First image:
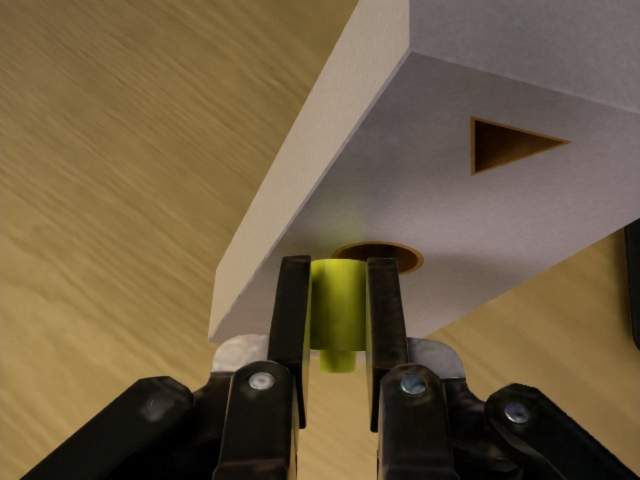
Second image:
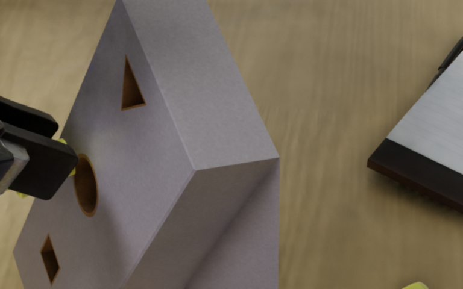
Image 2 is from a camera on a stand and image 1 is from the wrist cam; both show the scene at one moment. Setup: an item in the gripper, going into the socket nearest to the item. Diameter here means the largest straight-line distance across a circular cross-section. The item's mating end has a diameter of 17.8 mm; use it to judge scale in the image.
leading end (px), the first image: [339, 263]
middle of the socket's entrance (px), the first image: [377, 260]
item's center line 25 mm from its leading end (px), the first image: [338, 361]
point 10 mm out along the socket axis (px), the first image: [376, 295]
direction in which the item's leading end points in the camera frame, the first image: [0.02, -0.98, 0.17]
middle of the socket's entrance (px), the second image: [85, 185]
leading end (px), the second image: [68, 156]
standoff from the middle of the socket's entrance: 4.3 mm
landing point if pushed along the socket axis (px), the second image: [78, 154]
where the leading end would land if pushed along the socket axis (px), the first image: [340, 247]
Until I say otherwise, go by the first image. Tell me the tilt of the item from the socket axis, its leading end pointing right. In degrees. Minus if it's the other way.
-1
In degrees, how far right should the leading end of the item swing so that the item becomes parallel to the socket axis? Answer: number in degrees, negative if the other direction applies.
1
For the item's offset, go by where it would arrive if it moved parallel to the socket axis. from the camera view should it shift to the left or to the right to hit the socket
to the right
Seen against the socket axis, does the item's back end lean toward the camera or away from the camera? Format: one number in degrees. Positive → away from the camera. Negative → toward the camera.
14
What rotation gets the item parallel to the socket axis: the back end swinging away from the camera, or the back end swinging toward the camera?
toward
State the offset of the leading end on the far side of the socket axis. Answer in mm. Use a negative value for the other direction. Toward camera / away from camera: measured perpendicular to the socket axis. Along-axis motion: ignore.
-7.5
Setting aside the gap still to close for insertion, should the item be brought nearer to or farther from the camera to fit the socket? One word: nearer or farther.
farther
